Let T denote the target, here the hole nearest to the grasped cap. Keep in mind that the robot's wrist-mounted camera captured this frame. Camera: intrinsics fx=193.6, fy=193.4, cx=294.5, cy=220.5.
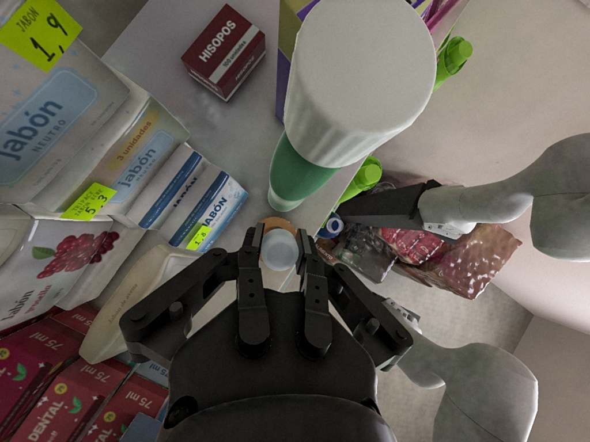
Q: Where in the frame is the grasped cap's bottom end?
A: [278, 245]
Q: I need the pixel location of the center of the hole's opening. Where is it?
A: [274, 240]
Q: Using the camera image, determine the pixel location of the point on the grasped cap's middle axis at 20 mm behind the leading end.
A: [279, 253]
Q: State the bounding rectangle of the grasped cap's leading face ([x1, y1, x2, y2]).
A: [261, 228, 295, 260]
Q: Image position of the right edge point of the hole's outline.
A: [289, 240]
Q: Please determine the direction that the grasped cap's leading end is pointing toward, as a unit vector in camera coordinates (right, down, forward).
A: [-0.13, -0.22, 0.97]
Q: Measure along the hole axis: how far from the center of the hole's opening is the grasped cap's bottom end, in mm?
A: Unclear from nearly end-on: about 31 to 53 mm. A side view would settle it.
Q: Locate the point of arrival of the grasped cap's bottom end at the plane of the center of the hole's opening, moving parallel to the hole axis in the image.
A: [276, 240]
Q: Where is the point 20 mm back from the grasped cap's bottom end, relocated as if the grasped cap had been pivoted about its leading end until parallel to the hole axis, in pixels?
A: [280, 248]
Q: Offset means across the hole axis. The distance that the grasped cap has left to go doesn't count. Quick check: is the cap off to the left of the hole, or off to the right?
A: It's off to the right.
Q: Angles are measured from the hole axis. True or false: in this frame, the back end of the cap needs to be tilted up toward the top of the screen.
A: True
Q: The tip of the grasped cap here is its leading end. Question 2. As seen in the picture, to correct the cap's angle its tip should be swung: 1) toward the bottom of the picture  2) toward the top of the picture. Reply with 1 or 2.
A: 1
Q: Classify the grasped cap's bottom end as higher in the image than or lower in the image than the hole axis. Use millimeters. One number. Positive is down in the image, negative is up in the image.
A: -0.4
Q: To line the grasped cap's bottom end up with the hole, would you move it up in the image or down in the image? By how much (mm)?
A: down, 0.4 mm
